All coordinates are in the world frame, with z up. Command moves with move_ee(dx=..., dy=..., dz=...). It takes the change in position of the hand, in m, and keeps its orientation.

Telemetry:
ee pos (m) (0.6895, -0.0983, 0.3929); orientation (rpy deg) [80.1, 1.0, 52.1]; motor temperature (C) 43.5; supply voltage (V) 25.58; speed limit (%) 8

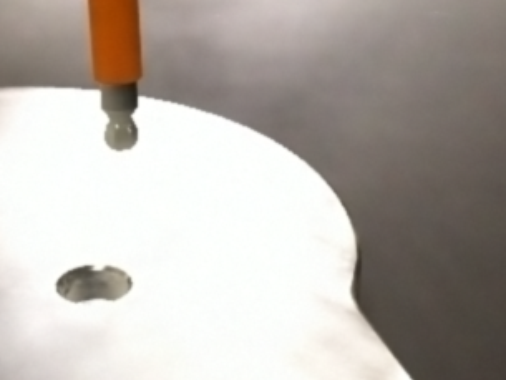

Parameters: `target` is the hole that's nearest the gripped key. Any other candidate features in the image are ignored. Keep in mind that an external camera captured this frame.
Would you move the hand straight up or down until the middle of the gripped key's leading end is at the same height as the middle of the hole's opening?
move_ee(dx=0.0000, dy=0.0000, dz=-0.0267)
